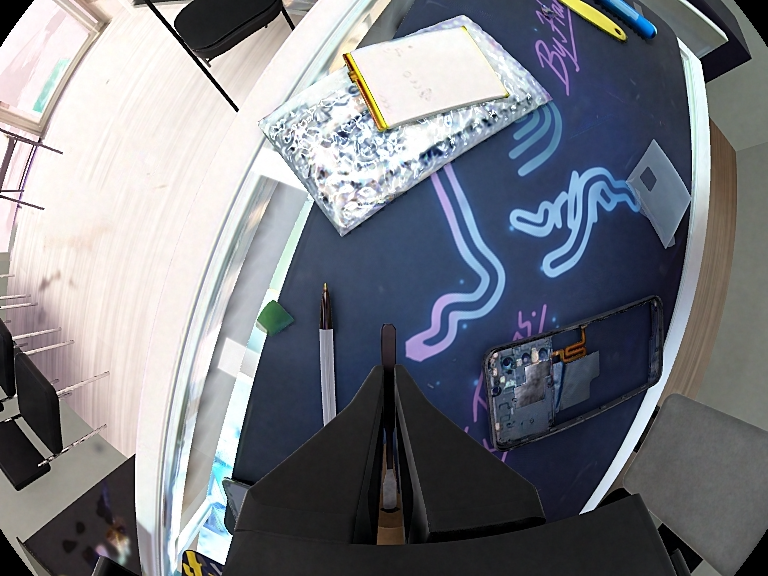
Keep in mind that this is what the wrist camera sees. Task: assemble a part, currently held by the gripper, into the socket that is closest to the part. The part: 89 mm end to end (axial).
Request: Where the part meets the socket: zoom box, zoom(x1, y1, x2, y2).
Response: zoom(340, 450, 440, 550)
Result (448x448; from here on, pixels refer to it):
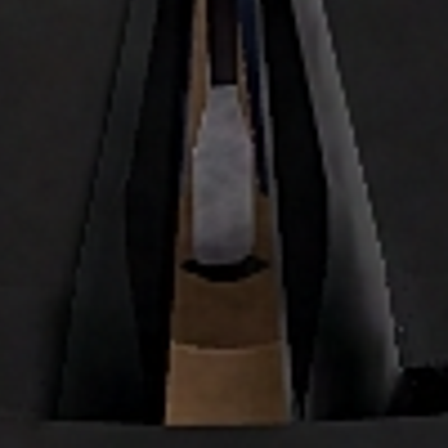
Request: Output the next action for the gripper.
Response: It's lined up and straight, so slide it straight in.
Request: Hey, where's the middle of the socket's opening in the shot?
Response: (224, 265)
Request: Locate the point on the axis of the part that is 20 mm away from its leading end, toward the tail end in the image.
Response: (222, 123)
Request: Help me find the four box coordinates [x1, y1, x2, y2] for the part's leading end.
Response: [195, 257, 252, 268]
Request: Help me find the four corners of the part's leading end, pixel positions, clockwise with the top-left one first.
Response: (195, 266), (251, 257), (252, 260), (196, 268)
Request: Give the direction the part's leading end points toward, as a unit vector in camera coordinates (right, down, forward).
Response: [0.01, 1.00, 0.06]
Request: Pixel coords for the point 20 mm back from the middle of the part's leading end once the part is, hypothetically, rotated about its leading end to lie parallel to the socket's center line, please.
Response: (224, 122)
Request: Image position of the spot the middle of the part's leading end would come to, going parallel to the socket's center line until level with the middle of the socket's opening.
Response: (223, 264)
